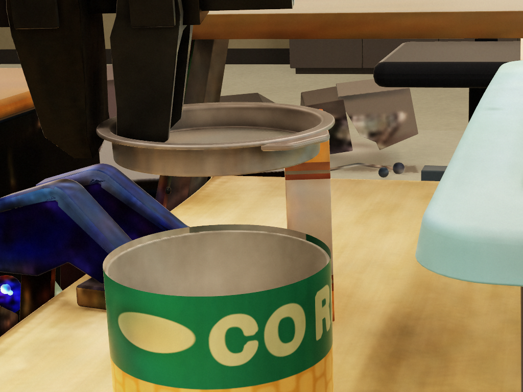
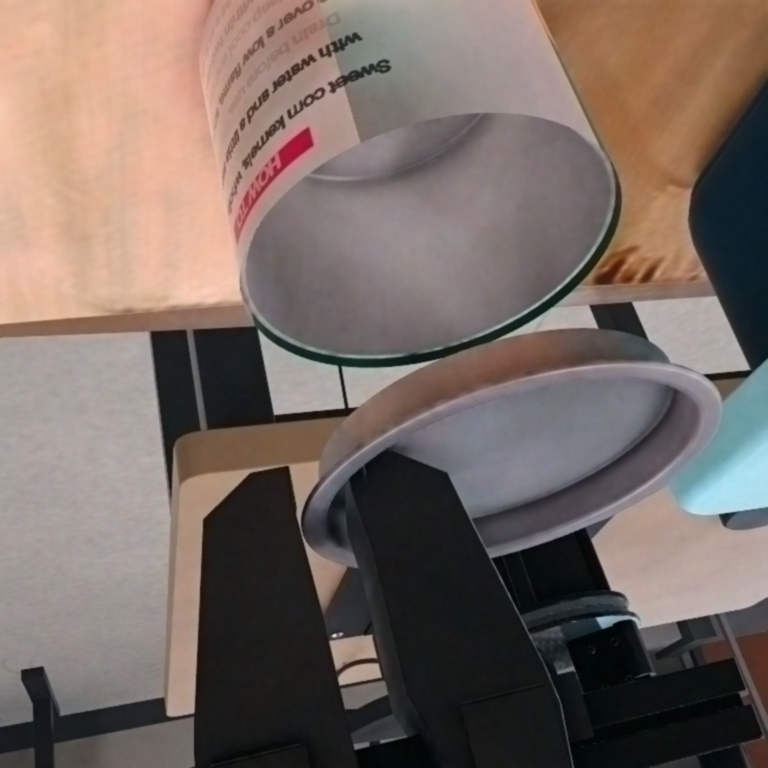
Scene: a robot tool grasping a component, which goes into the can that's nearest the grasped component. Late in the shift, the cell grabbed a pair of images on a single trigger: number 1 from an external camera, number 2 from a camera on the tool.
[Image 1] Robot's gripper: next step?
Move the component 4.7 mm away from the viewer. Then guide it straight in.
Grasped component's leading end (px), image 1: x=216, y=153
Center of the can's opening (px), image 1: x=217, y=262
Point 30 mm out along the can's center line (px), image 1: x=212, y=161
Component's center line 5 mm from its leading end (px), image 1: x=215, y=135
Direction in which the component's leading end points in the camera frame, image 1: [0.03, 0.97, 0.25]
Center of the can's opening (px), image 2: x=430, y=253
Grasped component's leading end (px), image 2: x=494, y=435
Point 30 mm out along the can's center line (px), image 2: x=479, y=405
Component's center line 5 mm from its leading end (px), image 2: x=503, y=463
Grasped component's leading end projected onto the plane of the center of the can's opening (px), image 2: x=439, y=267
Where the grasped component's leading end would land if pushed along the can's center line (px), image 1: x=222, y=267
